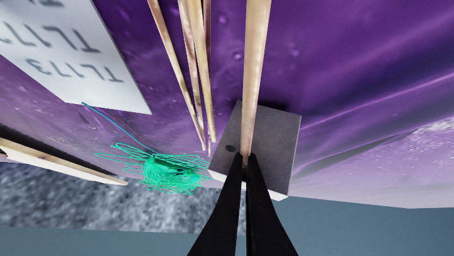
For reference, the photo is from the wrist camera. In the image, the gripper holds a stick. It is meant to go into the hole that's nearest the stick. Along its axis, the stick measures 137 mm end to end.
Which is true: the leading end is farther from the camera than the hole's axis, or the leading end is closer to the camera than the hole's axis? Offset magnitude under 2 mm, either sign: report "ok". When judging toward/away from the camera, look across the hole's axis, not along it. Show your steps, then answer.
Leading end at (244, 165), hole at (230, 148)
Gap along the axis ≈ 1.0 mm
Pushed straight in, it lands at (244, 166)
Its miss has a component of 18.3 px closer to the camera
Scale that way ≈ 1.6 px/mm
Offset = 18.3 / 1.6 = 11.4 mm
Answer: Closer
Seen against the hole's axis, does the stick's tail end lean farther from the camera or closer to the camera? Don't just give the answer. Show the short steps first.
If it were straight, the stick would be seen about 17° from end-on
It's seen about 21° from end-on
Its tail end leans 21 - 17 = 4° farther from the camera, so its leading end points closer to the camera
Answer: Farther
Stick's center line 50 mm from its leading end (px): (249, 103)
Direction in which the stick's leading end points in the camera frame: [0.01, 0.52, 0.85]
